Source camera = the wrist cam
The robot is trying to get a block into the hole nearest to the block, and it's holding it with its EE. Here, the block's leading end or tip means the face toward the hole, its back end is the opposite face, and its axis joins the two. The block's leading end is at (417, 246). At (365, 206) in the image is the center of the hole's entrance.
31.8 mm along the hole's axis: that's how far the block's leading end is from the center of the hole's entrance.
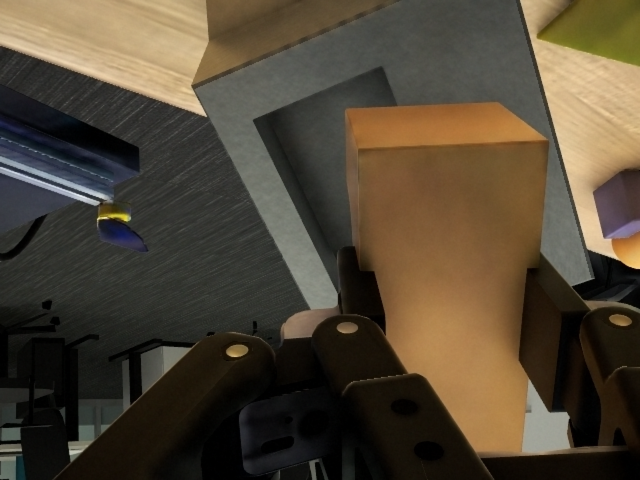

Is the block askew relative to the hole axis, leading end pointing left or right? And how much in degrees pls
3° left
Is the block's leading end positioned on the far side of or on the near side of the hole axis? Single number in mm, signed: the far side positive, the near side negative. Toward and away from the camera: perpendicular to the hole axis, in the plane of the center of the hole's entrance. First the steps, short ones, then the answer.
Leading end at (417, 246), hole at (365, 206)
Gap along the axis ≈ 31.8 mm
Pushed straight in, it lands at (403, 192)
Its miss has a component of 5.8 px to the near side
Scale that way ≈ 2.93 px/mm
Offset = 5.8 / 2.93 = 2.0 mm
Answer: -2.0
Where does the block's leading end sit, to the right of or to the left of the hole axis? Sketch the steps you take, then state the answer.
Leading end at (417, 246), hole at (365, 206)
Gap along the axis ≈ 31.8 mm
Pushed straight in, it lands at (403, 192)
Its miss has a component of 39.8 px right
Scale that way ≈ 3.33 px/mm
Offset = 39.8 / 3.33 = 12.0 mm
Answer: Right
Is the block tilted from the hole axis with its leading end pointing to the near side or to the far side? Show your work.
If it were straight, the block would be seen about 32° from end-on
It's seen about 25° from end-on
Its back end leans 32 - 25 = 7° to the near side, so its leading end points to the far side
Answer: Far side
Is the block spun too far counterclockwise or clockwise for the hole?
Clockwise
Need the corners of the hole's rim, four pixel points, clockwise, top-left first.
(251, 119), (382, 65), (465, 282), (351, 321)
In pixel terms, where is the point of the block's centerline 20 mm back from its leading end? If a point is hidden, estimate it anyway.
(431, 279)
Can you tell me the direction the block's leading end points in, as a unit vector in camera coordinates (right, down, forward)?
[-0.04, -0.38, 0.92]
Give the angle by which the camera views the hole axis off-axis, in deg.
28
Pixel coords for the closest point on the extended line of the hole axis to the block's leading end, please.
(374, 262)
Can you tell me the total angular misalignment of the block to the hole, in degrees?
8
